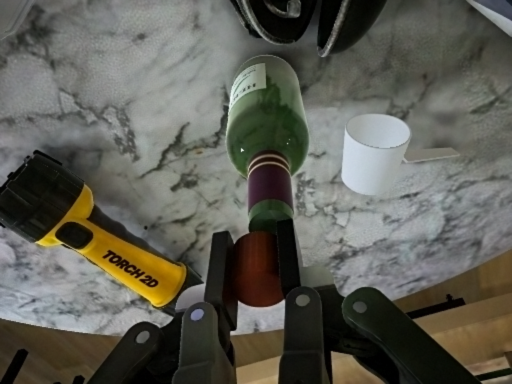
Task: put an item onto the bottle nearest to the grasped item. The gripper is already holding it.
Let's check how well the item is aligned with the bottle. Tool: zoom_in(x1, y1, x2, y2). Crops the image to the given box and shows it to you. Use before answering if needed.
zoom_in(220, 180, 360, 320)
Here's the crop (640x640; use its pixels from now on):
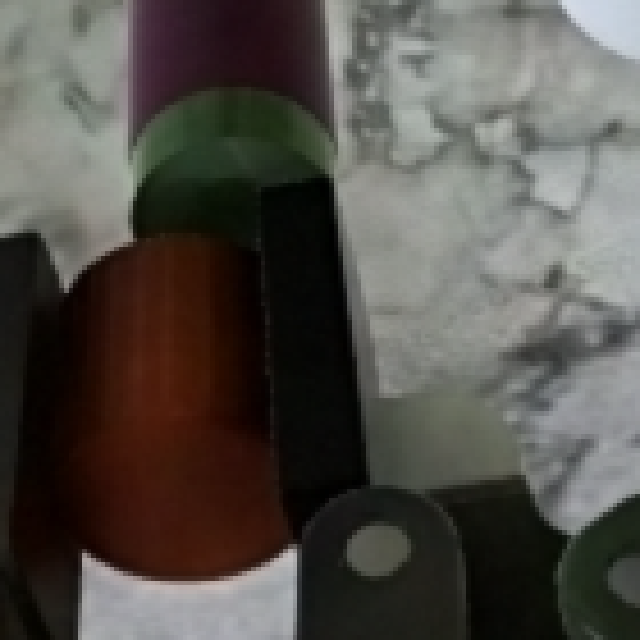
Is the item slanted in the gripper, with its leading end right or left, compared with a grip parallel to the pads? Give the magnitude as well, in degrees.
0 deg
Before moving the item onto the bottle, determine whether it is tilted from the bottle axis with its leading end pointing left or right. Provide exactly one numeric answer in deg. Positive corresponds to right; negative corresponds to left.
0
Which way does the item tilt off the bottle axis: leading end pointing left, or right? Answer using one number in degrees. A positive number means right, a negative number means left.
0
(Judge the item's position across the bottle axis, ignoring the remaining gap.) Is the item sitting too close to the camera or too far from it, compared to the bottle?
Too far
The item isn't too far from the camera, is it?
Yes, it is.
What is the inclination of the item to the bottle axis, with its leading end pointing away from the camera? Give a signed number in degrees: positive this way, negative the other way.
-1
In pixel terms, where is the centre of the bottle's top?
(236, 220)
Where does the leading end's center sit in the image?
(182, 323)
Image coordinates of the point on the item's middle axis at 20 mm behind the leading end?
(184, 488)
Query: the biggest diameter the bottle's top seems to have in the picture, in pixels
213 px
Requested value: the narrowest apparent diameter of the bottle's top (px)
159 px
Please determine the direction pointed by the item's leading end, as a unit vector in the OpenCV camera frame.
[0.00, -0.61, 0.80]
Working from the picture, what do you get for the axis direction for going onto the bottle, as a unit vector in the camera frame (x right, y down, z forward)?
[0.00, -0.59, 0.80]
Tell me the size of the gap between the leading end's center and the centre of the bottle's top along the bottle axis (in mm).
6.0 mm
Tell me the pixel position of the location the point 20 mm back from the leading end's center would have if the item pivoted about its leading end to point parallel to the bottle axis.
(183, 486)
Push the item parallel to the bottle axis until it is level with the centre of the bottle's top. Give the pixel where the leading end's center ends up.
(182, 279)
